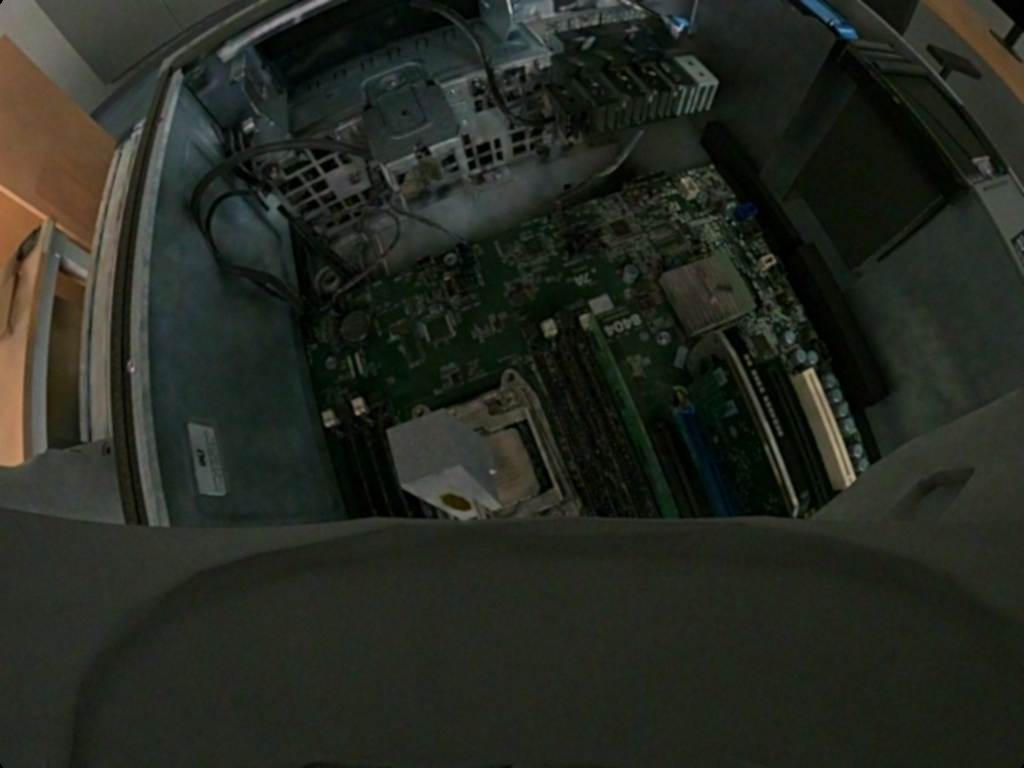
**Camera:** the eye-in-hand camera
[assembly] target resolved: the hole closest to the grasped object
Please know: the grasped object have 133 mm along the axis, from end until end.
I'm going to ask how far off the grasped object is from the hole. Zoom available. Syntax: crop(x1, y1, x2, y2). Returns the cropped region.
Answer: crop(430, 410, 550, 530)
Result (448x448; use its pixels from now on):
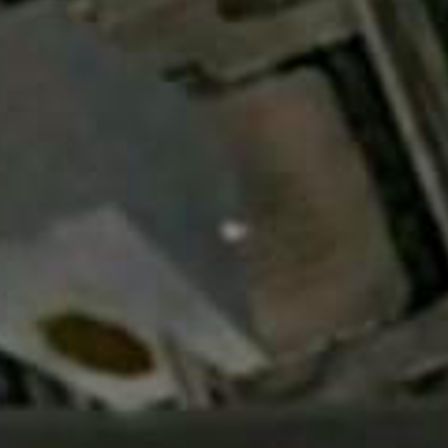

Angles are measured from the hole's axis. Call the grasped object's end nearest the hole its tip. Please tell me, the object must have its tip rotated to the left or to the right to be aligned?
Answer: To the right.

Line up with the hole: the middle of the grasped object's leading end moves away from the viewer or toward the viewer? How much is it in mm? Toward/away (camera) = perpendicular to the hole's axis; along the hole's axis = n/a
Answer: away, 14 mm

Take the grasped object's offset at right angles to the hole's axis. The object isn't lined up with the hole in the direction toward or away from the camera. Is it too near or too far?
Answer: Too near

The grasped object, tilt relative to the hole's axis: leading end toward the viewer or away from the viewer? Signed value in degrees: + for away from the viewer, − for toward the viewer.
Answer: 0

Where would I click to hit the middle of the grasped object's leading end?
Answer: (190, 354)

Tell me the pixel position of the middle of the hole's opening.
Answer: (103, 349)

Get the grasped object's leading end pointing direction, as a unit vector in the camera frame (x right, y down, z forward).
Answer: [-0.42, -0.81, 0.40]

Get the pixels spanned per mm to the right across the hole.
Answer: 10.0

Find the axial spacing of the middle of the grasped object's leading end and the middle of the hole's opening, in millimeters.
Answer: 6 mm

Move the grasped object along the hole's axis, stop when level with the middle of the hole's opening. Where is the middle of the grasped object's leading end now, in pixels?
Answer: (169, 292)
